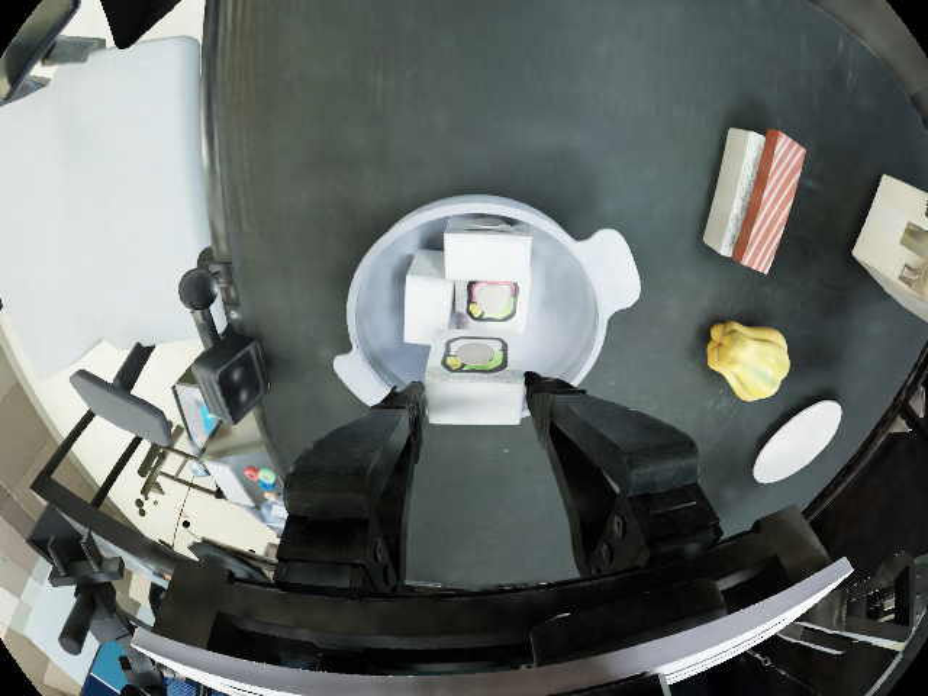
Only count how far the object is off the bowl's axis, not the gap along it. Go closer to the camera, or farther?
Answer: Closer.
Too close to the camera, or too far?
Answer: Too far.
